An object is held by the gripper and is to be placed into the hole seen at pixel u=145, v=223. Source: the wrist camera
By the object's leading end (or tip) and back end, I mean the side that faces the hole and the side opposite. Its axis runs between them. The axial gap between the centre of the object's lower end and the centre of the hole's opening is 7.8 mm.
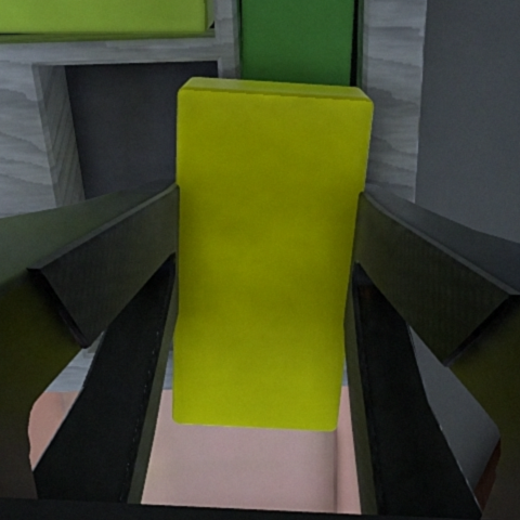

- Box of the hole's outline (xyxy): [32, 58, 238, 357]

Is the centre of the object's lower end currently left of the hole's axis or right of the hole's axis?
Right

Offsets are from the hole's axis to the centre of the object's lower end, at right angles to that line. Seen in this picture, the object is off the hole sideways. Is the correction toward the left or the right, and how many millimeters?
Toward the left, 22 mm
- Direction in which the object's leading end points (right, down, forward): [0.00, -0.29, 0.96]

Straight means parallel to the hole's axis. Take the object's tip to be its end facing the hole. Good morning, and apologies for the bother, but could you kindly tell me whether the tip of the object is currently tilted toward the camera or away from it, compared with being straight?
Away
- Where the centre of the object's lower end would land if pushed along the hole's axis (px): (266, 225)
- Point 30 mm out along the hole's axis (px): (101, 314)
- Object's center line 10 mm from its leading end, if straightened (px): (264, 273)
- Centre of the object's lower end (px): (265, 244)

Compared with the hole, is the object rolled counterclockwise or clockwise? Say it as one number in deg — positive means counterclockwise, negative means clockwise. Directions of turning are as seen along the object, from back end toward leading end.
-5
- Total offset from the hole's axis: 23 mm
